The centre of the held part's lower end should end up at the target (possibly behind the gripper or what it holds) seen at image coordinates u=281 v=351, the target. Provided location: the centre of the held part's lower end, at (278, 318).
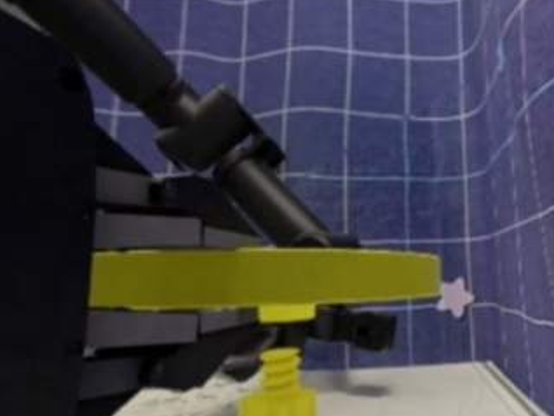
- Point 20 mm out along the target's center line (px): (282, 315)
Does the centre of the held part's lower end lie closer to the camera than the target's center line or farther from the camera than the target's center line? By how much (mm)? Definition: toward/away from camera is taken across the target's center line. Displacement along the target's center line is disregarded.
Can't tell exactly from this view: probably between 1.0 mm closer and 25.0 mm farther. I'd look again from closer, or from another side.
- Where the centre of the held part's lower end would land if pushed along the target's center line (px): (277, 349)
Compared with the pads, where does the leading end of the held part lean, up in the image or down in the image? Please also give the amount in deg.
Down, 90 degrees
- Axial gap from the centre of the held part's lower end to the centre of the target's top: 17.8 mm
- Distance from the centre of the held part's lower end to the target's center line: 8.6 mm
